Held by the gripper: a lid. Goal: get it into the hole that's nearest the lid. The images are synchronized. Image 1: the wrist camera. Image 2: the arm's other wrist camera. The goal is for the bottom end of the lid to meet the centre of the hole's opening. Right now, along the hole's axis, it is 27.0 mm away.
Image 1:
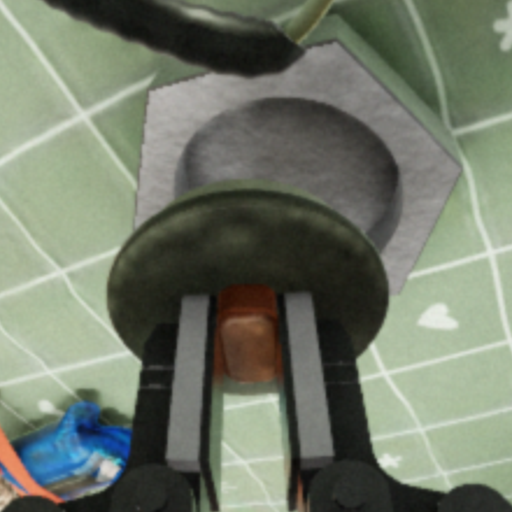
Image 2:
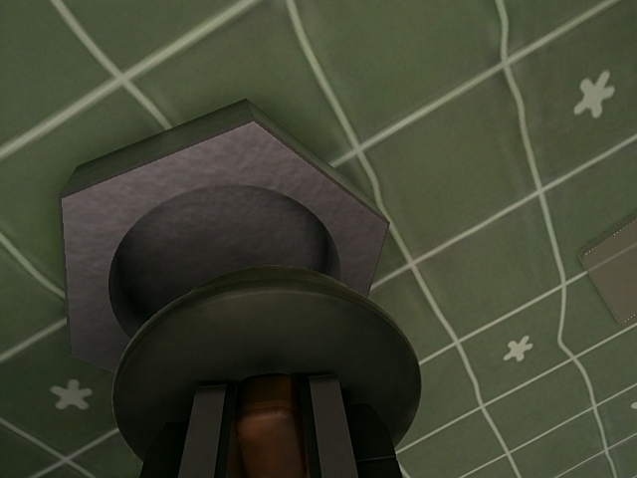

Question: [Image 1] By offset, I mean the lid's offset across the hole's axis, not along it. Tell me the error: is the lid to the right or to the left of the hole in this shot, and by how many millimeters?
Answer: To the left, 7.0 millimeters
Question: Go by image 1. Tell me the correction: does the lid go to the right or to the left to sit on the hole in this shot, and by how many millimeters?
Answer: To the right, 7.0 millimeters
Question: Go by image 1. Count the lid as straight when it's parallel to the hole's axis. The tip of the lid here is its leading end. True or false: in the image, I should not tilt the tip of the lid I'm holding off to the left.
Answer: True
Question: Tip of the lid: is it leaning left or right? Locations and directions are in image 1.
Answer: Left.
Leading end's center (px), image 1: (247, 268)
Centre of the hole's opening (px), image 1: (287, 202)
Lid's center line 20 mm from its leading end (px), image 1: (248, 337)
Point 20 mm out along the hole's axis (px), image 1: (281, 252)
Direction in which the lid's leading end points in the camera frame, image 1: [-0.05, -0.67, 0.75]
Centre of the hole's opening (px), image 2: (231, 289)
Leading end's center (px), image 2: (272, 358)
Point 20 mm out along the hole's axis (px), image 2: (237, 340)
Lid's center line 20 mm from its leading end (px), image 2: (273, 438)
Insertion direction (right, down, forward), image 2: [-0.23, -0.48, 0.85]
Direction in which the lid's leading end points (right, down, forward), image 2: [-0.10, -0.49, 0.87]
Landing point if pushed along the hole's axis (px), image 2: (258, 287)
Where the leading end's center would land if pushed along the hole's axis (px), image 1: (260, 198)
